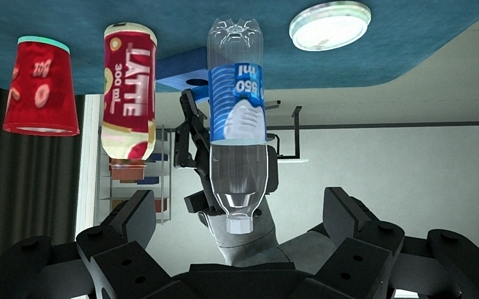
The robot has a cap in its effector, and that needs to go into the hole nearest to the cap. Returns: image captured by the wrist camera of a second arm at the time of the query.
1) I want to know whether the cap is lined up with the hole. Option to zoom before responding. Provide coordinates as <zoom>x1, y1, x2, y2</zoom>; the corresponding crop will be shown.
<zoom>150, 50, 250, 150</zoom>
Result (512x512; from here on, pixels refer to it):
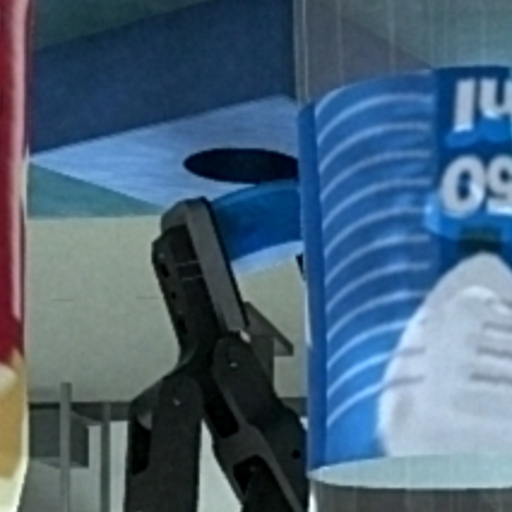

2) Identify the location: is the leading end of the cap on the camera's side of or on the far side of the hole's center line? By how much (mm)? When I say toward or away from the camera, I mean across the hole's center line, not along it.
Can't tell exactly from this view: somewhere between 4.0 mm to the camera's side and 6.0 mm to the far side. A closer look or another angle would help.

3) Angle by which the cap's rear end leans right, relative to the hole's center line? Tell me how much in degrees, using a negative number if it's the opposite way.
19
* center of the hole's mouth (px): (244, 166)
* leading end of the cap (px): (244, 199)
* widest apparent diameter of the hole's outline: 121 px
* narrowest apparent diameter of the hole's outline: 37 px
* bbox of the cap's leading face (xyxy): [188, 177, 299, 221]
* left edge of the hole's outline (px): (182, 164)
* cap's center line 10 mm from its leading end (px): (255, 233)
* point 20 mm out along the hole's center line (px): (244, 236)
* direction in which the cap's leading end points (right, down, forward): [-0.33, -0.95, 0.00]
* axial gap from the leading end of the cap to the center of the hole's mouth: 10.4 mm
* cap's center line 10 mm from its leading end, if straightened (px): (244, 234)
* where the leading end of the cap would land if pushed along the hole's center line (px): (244, 163)
